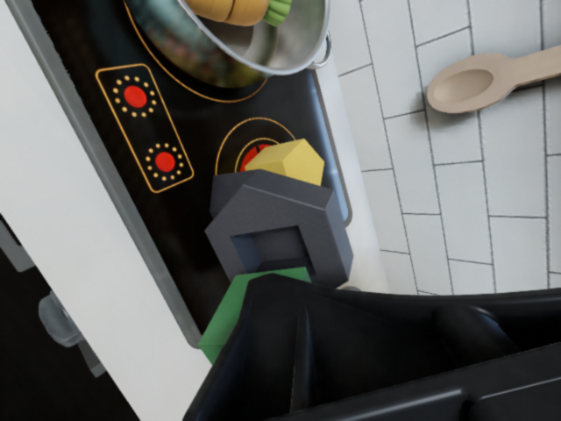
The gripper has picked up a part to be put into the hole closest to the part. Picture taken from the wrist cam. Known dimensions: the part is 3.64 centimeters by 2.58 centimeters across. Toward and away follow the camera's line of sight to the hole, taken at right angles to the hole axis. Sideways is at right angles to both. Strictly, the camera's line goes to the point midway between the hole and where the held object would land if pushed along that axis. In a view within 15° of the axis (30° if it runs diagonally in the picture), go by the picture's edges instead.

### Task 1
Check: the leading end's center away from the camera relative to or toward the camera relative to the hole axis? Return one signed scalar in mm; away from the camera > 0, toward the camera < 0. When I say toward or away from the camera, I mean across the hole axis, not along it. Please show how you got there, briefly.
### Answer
Leading end at (278, 291), hole at (272, 255)
Gap along the axis ≈ 14.0 mm
Pushed straight in, it lands at (287, 273)
Its miss has a component of 8.2 px away from the camera
Scale that way ≈ 1.43 px/mm
Offset = 8.2 / 1.43 = 5.7 mm
Answer: 5.7
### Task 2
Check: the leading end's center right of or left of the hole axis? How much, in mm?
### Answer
right, 11.5 mm
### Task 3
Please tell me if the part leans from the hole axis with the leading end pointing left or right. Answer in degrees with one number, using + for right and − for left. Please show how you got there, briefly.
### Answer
Leading end at (278, 291)
10 mm back along its center line: (272, 307)
If it were straight, that would be at (271, 306)
The difference has a component of 2.1 px right
At about 2.22 px/mm, that's 2.1 / 2.22 = 0.9 mm
Its back end leans asin(0.9 / 10) = 5° that way, so its leading end points left
Answer: -5
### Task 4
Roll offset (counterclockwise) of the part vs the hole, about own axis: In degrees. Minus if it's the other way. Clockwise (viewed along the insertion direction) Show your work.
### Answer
Across its leading end, its midline runs from (246, 294) to (314, 288)
Matched to the hole, that would run from (246, 294) to (314, 287)
So it's rolled about 1° clockwise
Answer: -1
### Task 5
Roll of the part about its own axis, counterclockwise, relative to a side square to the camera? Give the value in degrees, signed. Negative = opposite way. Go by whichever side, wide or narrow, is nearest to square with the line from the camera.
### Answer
35
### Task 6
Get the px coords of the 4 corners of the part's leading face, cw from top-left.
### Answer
(235, 275), (305, 266), (322, 308), (255, 312)
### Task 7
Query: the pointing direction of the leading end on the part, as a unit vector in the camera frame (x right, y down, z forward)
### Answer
[0.25, -0.50, 0.83]
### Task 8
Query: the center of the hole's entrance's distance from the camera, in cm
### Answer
15.2 cm
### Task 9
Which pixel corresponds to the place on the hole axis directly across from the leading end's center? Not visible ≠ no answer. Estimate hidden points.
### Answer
(261, 272)
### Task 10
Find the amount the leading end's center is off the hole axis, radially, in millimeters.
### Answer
12.8 mm
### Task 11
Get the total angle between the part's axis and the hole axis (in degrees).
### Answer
5 degrees
